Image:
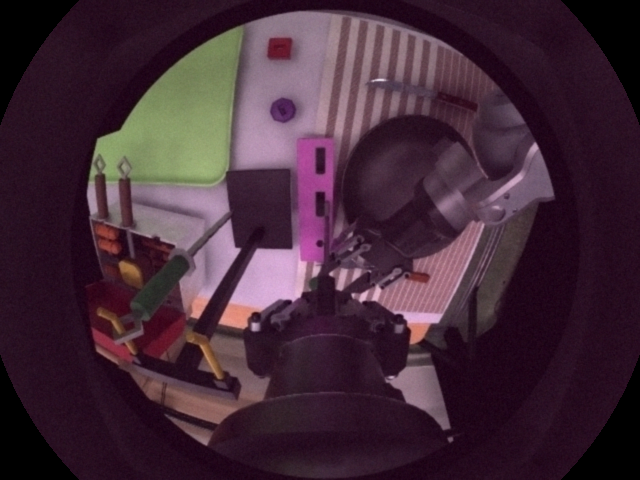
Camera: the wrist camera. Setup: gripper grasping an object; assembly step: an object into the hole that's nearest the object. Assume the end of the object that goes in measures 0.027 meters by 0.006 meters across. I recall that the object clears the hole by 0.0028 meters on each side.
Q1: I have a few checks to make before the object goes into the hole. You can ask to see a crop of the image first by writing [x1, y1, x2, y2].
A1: [280, 180, 390, 290]
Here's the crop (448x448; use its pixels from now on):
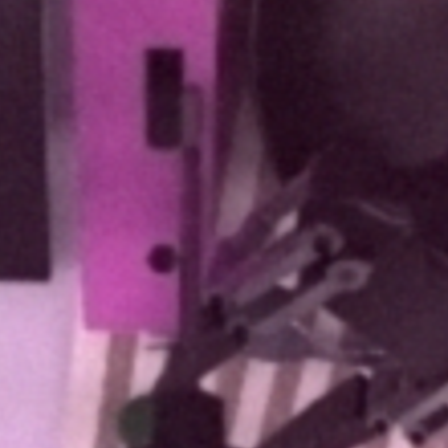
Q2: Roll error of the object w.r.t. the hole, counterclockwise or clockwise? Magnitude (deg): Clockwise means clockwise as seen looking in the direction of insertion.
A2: 0.1 degrees counterclockwise
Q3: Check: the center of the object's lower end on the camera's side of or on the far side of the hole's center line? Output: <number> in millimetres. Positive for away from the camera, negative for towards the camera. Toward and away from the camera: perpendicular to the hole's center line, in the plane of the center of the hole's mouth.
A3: 1.5
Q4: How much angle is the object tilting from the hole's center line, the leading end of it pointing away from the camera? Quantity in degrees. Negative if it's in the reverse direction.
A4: -27.3
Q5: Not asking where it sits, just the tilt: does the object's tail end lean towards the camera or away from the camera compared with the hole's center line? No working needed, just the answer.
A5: Away
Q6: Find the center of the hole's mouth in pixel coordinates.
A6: x=163, y=100
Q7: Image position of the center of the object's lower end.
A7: x=191, y=115
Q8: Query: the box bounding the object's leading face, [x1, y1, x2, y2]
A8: [181, 82, 201, 145]
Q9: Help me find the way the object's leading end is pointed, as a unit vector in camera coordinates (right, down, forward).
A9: [0.03, -0.80, 0.60]
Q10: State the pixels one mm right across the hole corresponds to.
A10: 3.3
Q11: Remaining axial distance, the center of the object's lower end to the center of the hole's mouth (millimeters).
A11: Hard to tell from this far: about 0 to 27 mm. A closer look would help.
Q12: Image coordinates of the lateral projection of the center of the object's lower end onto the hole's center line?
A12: x=163, y=109
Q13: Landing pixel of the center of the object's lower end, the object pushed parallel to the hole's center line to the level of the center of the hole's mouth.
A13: x=191, y=106
